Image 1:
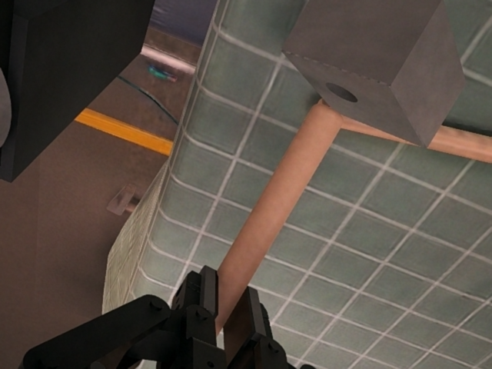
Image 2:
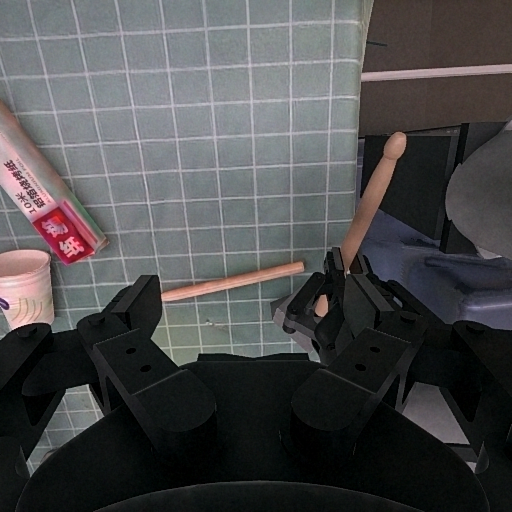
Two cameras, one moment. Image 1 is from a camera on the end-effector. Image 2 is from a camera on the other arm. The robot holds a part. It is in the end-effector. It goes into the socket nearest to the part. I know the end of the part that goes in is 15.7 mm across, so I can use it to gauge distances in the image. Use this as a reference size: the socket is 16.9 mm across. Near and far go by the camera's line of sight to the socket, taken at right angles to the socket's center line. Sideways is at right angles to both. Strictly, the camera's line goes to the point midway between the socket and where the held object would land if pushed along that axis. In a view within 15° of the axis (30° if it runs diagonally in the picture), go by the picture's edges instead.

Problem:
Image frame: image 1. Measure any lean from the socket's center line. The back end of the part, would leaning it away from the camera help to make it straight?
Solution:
No

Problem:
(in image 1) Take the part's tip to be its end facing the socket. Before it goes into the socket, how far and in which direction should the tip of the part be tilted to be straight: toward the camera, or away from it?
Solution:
5° away from the camera

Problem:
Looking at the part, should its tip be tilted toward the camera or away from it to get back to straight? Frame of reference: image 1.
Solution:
away

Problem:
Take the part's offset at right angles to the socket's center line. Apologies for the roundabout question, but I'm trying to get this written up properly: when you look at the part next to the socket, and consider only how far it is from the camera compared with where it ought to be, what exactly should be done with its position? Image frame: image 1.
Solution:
Move it farther from the camera
